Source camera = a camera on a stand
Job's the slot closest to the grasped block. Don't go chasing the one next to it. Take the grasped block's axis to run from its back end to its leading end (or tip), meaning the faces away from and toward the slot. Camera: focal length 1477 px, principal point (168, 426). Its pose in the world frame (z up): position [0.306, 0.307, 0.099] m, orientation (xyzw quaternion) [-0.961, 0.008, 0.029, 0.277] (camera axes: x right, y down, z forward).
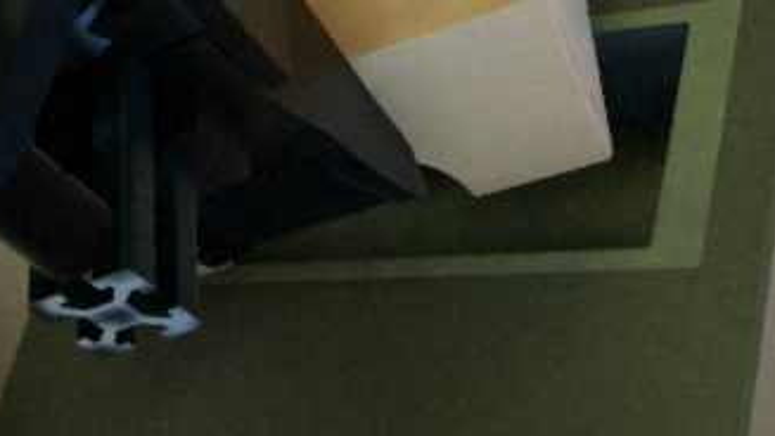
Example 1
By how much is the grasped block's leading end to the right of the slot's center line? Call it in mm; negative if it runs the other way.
-5.0
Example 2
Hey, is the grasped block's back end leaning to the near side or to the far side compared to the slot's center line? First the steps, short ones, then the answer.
If it were straight, the grasped block would be seen about 46° from end-on
It's seen about 40° from end-on
Its back end leans 46 - 40 = 6° to the near side, so its leading end points to the far side
Final answer: Near side
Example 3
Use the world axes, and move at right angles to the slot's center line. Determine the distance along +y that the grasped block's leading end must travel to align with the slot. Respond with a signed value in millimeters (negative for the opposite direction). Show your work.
Move right ≈ 5.0 mm, along [0.87, 0.31, 0.39]
Move to the far side ≈ -5.1 mm, along [-0.28, 0.95, -0.13]
y: 5.0 × 0.31 + -5.1 × 0.95 = -3.3 mm
Final answer: -3.3
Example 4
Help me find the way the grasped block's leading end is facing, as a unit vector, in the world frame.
[0.41, 0.12, -0.91]
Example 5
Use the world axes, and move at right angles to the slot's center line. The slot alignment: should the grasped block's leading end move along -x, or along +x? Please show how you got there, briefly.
Move right ≈ 5.0 mm, along [0.87, 0.31, 0.39]
Move to the far side ≈ -5.1 mm, along [-0.28, 0.95, -0.13]
x: 5.0 × 0.87 + -5.1 × -0.28 = 5.8 mm
Final answer: +x
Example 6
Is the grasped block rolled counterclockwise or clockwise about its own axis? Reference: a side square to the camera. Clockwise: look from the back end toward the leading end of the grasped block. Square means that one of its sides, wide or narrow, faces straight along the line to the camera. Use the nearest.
Clockwise
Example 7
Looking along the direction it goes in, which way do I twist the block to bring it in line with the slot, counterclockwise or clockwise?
Twist it 16° clockwise.
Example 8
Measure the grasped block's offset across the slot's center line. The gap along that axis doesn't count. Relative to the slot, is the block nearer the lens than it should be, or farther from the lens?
Farther
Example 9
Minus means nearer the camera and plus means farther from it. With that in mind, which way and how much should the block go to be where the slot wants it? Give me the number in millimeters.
-5.1 mm
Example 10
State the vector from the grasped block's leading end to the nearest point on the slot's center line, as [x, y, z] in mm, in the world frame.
[5.8, -3.3, 2.6]
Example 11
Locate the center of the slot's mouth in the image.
(406, 152)
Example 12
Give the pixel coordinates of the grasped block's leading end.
(343, 131)
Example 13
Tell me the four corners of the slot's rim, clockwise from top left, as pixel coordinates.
(217, 78), (690, 21), (650, 247), (154, 268)
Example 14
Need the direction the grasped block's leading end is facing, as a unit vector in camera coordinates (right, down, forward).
[0.46, 0.37, 0.81]
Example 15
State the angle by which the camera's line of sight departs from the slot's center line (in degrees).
44°
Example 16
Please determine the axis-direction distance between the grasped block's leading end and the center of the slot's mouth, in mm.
3.4 mm
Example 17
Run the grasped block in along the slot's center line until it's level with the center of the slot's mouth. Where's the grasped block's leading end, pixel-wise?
(354, 148)
